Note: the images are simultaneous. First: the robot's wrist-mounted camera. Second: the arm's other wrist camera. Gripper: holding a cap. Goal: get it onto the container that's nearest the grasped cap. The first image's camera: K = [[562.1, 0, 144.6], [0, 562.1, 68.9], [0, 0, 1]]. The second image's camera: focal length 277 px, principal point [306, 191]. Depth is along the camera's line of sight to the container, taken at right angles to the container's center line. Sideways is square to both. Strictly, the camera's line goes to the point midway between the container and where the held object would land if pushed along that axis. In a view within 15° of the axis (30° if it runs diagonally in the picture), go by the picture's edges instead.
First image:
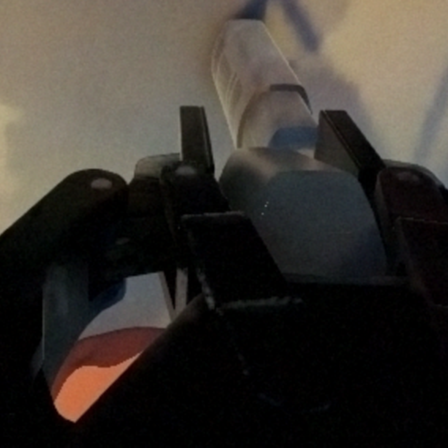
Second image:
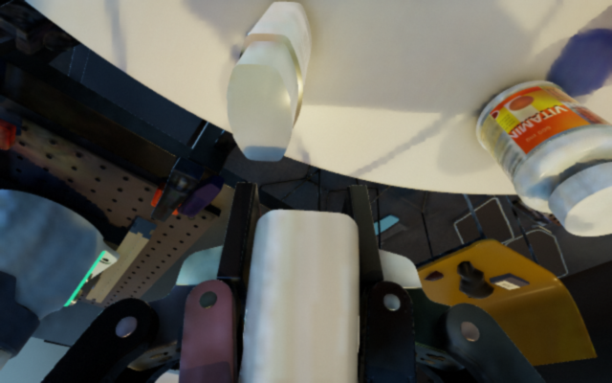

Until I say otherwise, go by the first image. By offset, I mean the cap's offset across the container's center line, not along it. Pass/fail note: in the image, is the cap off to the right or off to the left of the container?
Off to the left
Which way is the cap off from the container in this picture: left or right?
left
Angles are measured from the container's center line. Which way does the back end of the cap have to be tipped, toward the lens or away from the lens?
Away from the lens
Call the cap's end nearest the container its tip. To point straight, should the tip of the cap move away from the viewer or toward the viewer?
toward
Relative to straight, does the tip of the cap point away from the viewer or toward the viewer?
away
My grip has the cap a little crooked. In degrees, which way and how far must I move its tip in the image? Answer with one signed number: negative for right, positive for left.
-10°
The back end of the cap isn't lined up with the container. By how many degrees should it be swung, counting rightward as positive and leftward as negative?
-10°
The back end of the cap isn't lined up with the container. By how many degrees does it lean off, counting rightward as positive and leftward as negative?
+10°
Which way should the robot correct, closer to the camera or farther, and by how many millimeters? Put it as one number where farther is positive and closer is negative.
+19.3 mm
